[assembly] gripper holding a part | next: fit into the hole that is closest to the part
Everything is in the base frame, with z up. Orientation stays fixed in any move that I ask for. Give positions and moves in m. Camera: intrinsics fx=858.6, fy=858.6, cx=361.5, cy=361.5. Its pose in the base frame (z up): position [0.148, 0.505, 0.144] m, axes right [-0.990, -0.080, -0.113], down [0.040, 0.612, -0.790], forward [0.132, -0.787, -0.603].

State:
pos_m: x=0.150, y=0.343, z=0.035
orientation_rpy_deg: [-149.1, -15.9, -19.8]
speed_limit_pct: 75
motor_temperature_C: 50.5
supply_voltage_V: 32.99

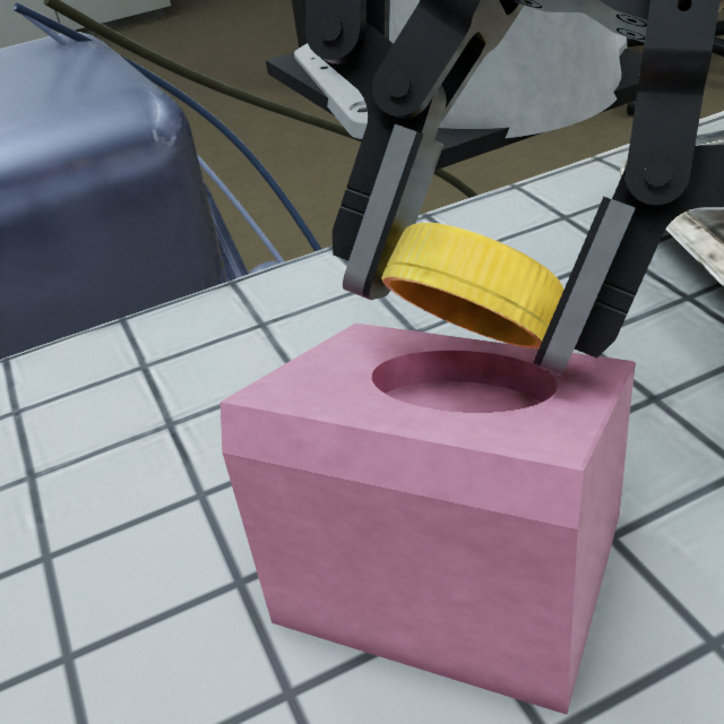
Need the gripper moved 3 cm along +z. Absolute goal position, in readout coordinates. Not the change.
x=0.150, y=0.343, z=0.065
